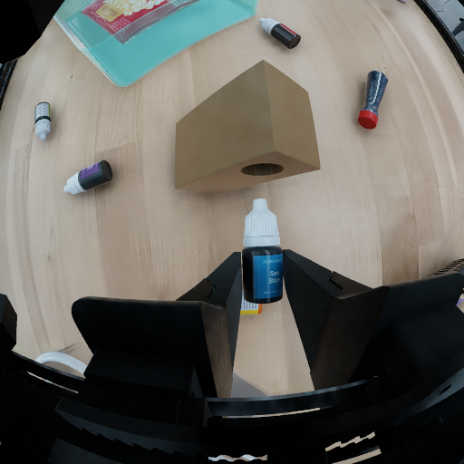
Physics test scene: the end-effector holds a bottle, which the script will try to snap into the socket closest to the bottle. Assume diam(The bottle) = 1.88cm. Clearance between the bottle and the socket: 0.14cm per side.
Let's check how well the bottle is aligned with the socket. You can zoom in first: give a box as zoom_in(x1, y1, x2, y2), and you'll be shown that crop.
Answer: zoom_in(190, 120, 400, 330)
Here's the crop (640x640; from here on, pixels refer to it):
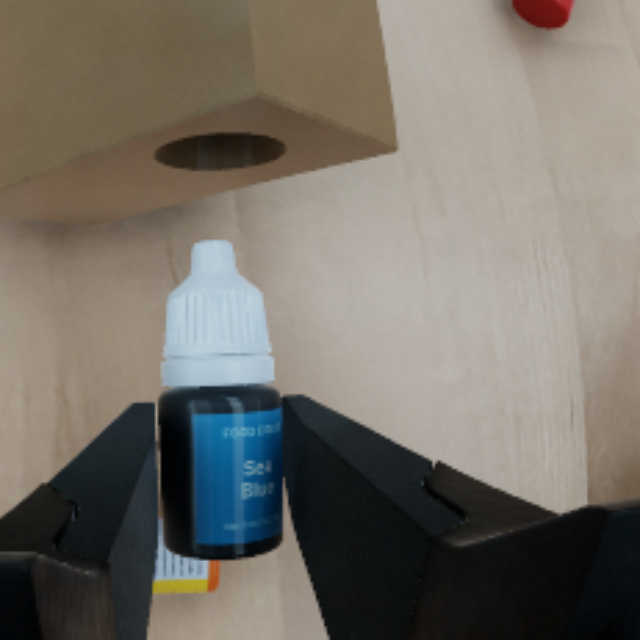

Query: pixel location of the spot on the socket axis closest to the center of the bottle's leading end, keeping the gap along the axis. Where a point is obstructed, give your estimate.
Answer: (226, 245)

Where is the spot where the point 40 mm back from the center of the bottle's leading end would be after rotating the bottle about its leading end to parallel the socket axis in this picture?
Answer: (222, 501)

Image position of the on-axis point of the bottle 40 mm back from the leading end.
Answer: (222, 501)

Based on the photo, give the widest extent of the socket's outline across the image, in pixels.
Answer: 133 px

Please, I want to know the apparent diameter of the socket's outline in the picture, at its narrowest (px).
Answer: 37 px

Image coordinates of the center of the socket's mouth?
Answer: (220, 153)

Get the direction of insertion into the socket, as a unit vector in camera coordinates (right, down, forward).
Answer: [-0.04, -1.00, 0.02]

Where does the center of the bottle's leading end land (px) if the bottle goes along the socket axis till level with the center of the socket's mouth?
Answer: (206, 148)

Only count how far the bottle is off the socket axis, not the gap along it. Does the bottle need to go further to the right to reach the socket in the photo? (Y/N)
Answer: Y

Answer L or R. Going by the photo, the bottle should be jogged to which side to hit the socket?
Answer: R

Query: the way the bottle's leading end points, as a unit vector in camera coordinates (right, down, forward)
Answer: [-0.04, -1.00, 0.02]

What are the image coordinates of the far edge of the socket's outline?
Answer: (220, 170)

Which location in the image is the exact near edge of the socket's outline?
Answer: (219, 133)

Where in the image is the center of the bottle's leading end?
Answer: (212, 242)
